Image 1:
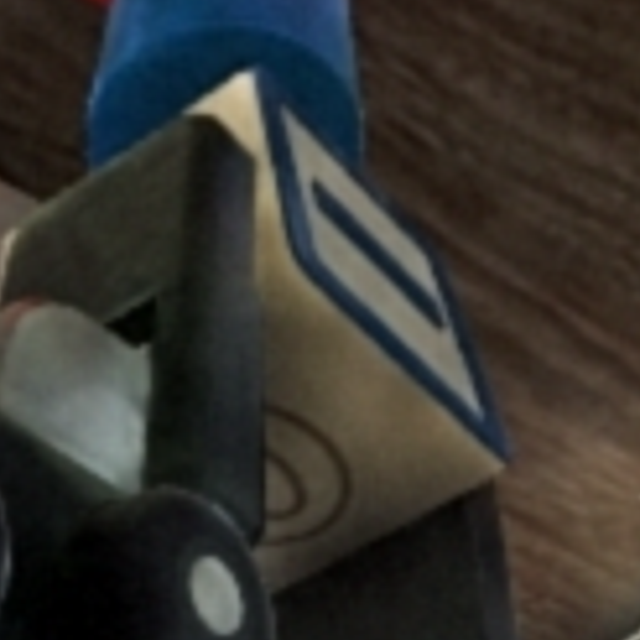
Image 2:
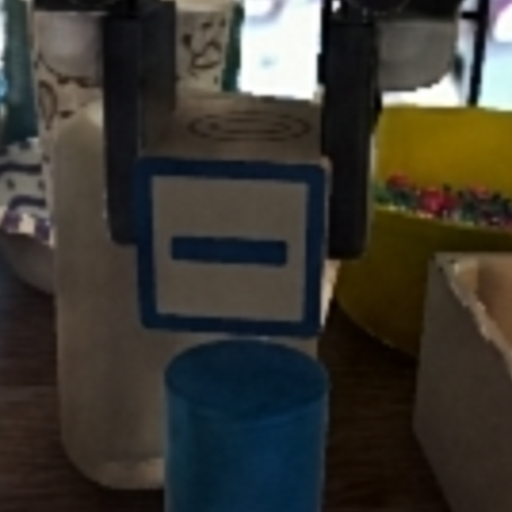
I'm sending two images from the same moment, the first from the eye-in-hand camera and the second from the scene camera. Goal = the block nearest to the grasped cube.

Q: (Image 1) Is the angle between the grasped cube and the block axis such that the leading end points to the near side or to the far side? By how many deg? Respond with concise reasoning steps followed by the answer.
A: Leading end at x=221, y=248
10 mm back along its center line: x=229, y=317
If it were straight, that would be at x=218, y=318
The difference has a component of 1.3 px to the near side
At about 8.37 px/mm, that's 1.3 / 8.37 = 0.2 mm
Its back end leans asin(0.2 / 10) = 1° that way, so its leading end points to the far side
Answer: far side, 1°

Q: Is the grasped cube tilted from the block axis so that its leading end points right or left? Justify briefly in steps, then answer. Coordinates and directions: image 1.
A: Leading end at x=221, y=248
10 mm back along its center line: x=229, y=317
If it were straight, that would be at x=218, y=318
The difference has a component of 11.1 px right
At about 11.33 px/mm, that's 11.1 / 11.33 = 1.0 mm
Its back end leans asin(1.0 / 10) = 6° that way, so its leading end points left
Answer: left

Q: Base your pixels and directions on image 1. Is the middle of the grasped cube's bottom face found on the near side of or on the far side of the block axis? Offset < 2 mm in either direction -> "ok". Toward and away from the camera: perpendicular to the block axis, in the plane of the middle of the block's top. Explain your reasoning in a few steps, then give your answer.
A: Image 1: leading end at x=221, y=248, block at x=223, y=152
Image 2: leading end at x=247, y=291, block at x=246, y=372
Let g be the gap along the axis, d the offset away from image 1's camera, and s the offset to the right in image 1
s ≈ 0.3 mm
In image 1 it looks 9.1 mm out along the axis: 0.56 g + 0.83 d = 9.1
In image 2 it looks 13.8 mm out along the axis: 0.89 g + 0.35 d - 0.29 s = 13.8
Solving: g = 15.4 mm, d = 0.6 mm
Answer: ok

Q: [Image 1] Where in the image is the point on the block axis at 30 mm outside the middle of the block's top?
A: x=213, y=349

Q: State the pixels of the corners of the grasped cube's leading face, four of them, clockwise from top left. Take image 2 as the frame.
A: x=185, y=248, x=342, y=258, x=320, y=342, x=140, y=329

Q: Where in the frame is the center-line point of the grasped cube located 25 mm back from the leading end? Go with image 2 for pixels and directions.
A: x=244, y=153

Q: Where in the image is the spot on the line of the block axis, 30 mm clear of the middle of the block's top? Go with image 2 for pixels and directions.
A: x=254, y=211

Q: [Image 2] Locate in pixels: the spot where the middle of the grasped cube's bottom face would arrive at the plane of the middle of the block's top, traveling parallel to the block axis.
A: x=243, y=372

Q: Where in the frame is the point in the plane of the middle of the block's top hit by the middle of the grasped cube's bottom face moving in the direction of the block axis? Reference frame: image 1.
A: x=226, y=156
